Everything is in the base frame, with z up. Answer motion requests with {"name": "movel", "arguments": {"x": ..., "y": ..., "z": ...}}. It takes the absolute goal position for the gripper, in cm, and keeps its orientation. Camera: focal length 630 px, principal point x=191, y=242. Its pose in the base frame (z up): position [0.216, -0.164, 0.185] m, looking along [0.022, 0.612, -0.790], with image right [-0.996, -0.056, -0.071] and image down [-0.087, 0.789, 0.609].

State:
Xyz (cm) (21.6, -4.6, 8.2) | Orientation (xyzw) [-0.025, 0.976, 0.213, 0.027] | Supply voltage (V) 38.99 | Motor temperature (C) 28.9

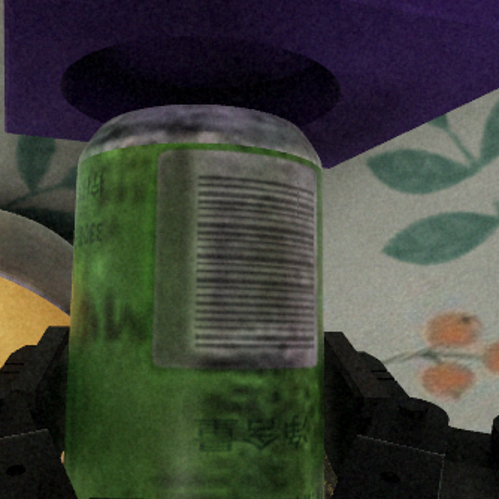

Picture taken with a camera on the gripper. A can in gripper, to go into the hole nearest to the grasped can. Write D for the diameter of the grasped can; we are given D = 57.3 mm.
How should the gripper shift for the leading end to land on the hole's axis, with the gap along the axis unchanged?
{"name": "movel", "arguments": {"x": 21.6, "y": -5.7, "z": 9.3}}

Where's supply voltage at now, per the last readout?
38.99 V

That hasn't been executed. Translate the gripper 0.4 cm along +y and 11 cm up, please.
{"name": "movel", "arguments": {"x": 21.6, "y": -4.2, "z": 19.2}}
